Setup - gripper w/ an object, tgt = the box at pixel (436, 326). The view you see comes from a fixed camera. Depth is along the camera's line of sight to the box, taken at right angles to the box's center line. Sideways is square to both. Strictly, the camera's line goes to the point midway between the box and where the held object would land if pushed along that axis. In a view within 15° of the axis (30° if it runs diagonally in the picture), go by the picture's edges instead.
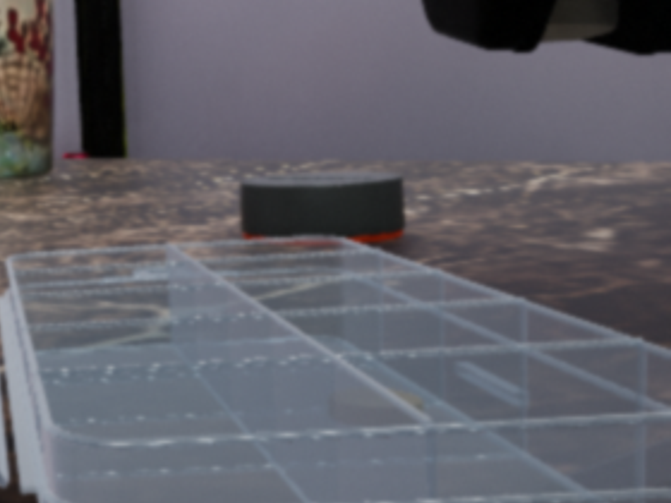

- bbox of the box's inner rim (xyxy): [274, 300, 635, 356]
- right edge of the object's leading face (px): [617, 41]
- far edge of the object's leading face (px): [540, 45]
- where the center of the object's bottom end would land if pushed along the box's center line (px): [547, 360]

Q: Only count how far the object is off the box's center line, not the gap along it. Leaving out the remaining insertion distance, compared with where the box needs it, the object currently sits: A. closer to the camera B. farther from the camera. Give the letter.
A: A

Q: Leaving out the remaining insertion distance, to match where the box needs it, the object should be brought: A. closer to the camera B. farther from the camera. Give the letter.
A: B
